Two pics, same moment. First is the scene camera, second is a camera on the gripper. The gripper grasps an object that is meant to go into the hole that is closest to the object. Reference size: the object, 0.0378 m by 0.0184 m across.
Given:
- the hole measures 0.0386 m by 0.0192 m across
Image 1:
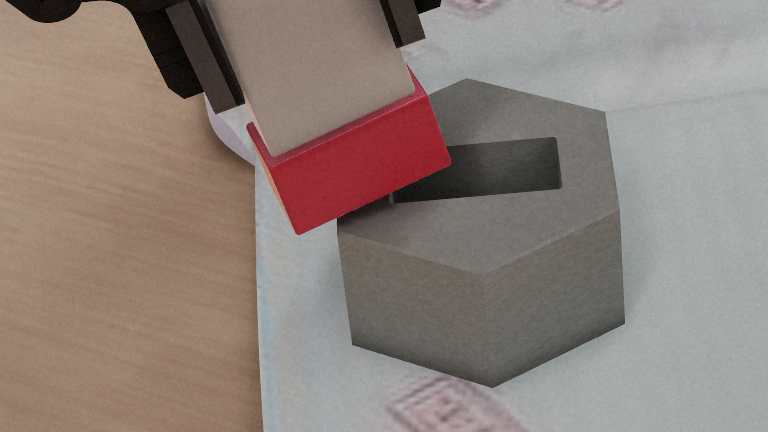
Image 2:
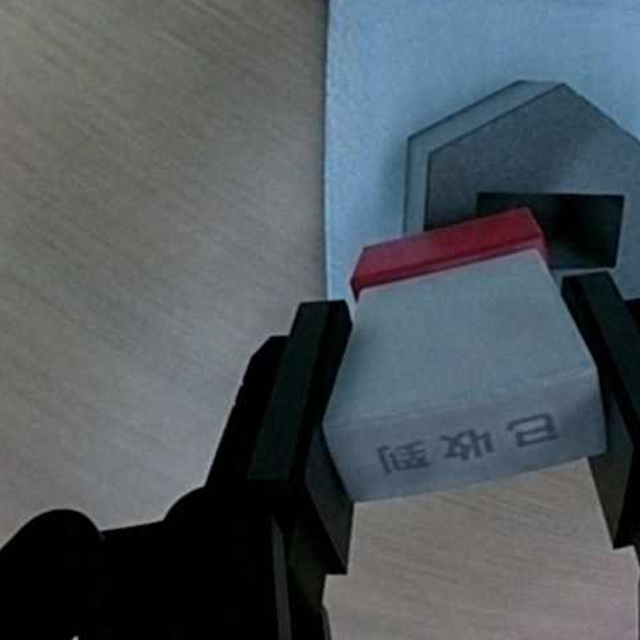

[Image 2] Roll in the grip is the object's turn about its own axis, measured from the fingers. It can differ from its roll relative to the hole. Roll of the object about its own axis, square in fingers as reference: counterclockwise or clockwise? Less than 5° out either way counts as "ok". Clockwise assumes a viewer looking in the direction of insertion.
counterclockwise
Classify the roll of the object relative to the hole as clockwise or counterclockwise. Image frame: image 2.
counterclockwise
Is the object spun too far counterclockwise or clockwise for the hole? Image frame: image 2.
Counterclockwise
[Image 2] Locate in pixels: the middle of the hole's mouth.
[551, 232]
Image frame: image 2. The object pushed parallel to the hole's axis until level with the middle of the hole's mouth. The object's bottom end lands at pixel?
[449, 257]
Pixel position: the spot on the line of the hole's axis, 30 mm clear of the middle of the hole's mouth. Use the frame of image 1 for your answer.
[463, 61]
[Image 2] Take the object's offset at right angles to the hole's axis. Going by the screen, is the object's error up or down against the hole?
The error is down on the screen.
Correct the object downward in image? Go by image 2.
No
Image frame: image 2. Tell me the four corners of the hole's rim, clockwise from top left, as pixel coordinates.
[477, 191], [625, 194], [615, 267], [470, 271]
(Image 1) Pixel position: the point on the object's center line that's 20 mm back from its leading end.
[336, 111]
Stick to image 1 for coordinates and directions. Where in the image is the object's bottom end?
[362, 178]
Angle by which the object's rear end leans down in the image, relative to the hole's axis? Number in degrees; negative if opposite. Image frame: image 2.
1.3
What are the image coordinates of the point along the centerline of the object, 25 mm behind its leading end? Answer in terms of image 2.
[457, 311]
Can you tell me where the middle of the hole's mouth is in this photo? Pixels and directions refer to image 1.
[473, 169]
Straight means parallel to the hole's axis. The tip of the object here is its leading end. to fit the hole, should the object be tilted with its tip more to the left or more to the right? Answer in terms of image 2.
left
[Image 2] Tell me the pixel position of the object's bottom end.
[453, 264]
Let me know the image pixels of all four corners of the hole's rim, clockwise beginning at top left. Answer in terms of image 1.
[387, 151], [556, 136], [562, 188], [389, 203]
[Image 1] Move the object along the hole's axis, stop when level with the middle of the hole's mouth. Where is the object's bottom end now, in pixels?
[364, 196]
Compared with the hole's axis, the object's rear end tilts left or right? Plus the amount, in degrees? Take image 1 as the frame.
10.9° left
